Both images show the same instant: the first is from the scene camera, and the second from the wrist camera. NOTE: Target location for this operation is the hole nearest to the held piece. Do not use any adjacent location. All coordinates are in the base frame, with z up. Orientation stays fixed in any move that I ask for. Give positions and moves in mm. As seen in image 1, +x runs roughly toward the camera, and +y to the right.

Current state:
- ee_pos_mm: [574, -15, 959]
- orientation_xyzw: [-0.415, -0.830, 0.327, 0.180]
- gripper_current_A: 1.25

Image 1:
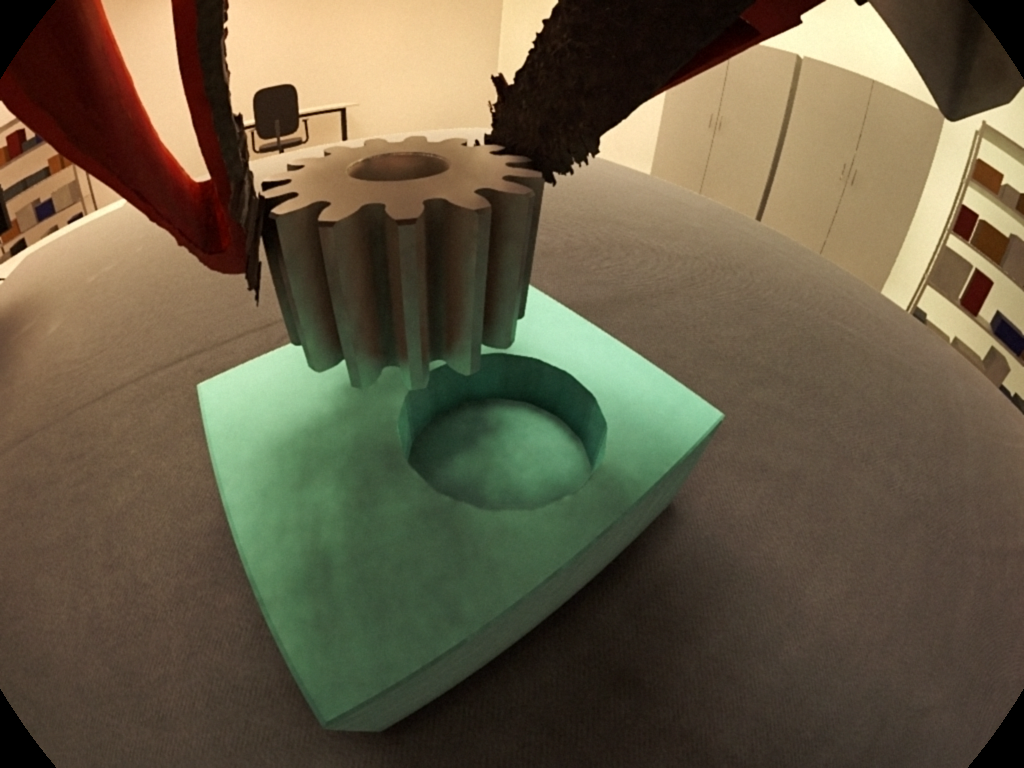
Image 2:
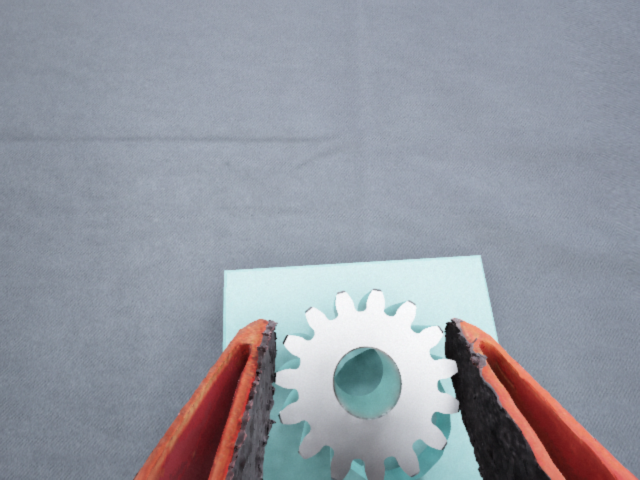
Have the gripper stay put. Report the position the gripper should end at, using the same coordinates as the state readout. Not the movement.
[574, -15, 959]

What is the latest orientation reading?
[-0.415, -0.830, 0.327, 0.180]

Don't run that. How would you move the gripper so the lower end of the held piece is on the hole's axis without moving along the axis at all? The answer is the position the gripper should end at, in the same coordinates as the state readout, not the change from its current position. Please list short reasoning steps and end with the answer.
Now at [574, -15, 959]
Move by [5, 19, 0]
x: 574 + 5 = 579
y: -15 + 19 = 4
z: 959 + 0 = 959
Final answer: [579, 4, 959]
